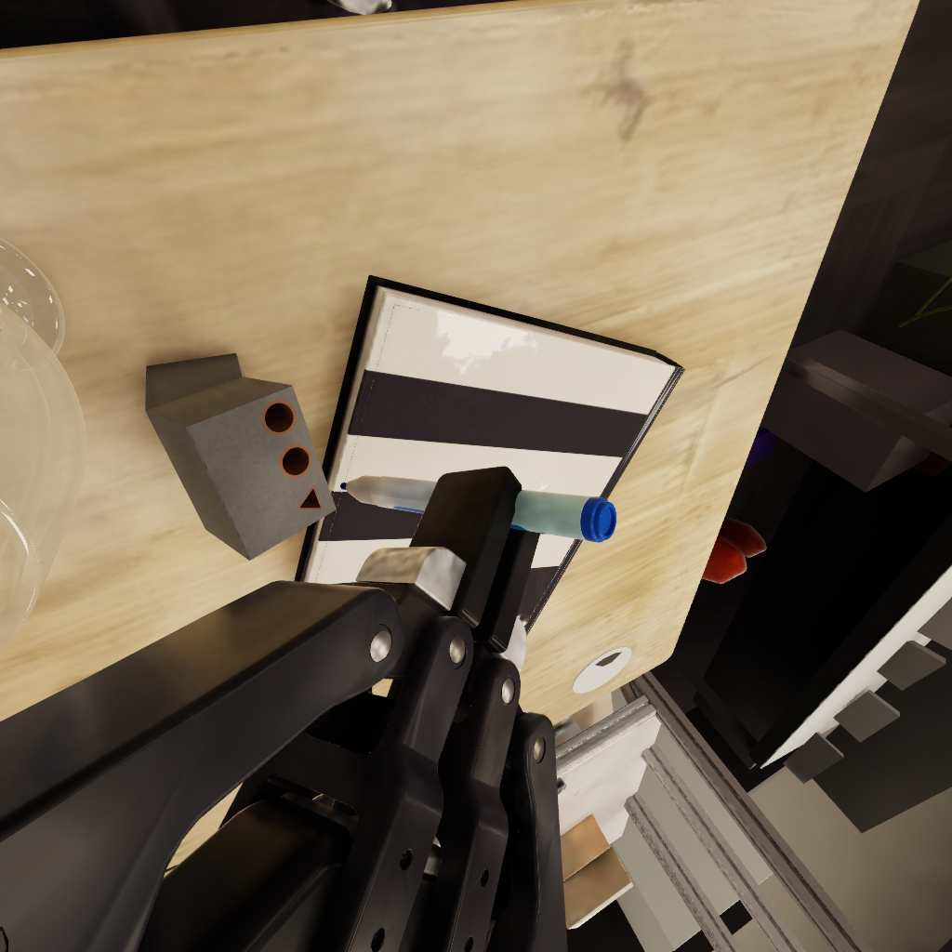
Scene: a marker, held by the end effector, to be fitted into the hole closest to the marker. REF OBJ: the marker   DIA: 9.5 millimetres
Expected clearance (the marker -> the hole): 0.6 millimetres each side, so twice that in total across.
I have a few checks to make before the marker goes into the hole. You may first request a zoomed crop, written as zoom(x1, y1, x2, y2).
zoom(270, 390, 480, 600)
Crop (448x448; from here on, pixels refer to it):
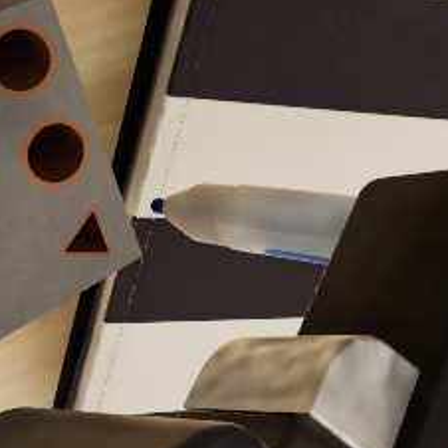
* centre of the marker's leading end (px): (154, 205)
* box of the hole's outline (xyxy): [27, 123, 84, 182]
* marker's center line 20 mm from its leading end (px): (232, 215)
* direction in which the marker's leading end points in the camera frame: [-0.75, -0.06, 0.66]
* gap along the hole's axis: 3.2 cm
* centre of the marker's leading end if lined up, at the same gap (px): (156, 189)
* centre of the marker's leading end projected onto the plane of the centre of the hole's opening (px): (55, 167)
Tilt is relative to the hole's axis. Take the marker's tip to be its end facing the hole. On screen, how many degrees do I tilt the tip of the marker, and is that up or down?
7.7°, up
